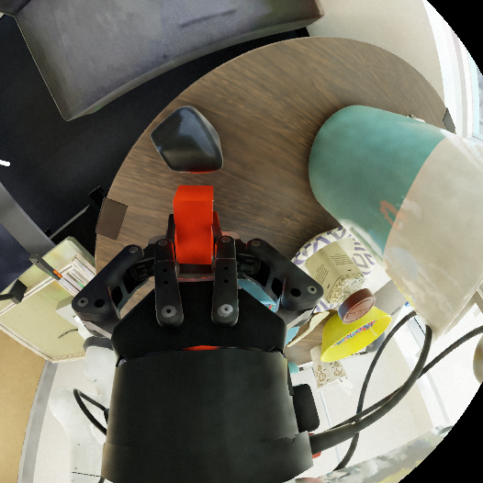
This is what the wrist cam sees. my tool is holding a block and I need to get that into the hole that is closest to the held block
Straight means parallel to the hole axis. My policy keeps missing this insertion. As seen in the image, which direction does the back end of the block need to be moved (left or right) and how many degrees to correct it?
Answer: Right, 3 degrees

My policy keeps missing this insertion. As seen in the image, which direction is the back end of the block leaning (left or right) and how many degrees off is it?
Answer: Left, 3 degrees

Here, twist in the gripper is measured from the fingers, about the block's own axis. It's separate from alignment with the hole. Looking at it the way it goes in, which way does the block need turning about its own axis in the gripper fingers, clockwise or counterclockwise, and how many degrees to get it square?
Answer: 7° counterclockwise

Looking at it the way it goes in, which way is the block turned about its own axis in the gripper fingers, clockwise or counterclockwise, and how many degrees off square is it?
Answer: 7° clockwise

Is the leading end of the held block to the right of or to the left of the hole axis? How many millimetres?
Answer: 0 mm

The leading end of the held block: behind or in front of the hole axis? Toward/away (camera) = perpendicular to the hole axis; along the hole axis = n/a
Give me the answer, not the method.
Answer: behind

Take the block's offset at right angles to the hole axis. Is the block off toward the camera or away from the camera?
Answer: away from the camera

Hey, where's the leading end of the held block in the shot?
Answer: (195,253)

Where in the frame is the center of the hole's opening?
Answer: (195,261)

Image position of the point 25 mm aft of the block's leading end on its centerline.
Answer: (195,230)

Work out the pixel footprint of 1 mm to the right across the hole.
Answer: 1.2

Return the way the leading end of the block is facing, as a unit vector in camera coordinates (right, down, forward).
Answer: [0.02, 0.84, 0.55]

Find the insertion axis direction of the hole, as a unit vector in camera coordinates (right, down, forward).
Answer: [-0.04, 0.83, 0.55]

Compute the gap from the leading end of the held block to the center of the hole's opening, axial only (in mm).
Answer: 2

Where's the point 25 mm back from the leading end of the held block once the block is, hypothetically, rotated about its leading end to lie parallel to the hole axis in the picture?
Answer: (196,230)

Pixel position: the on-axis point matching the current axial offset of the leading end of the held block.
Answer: (196,260)

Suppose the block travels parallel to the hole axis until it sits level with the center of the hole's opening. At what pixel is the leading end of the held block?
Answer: (195,255)
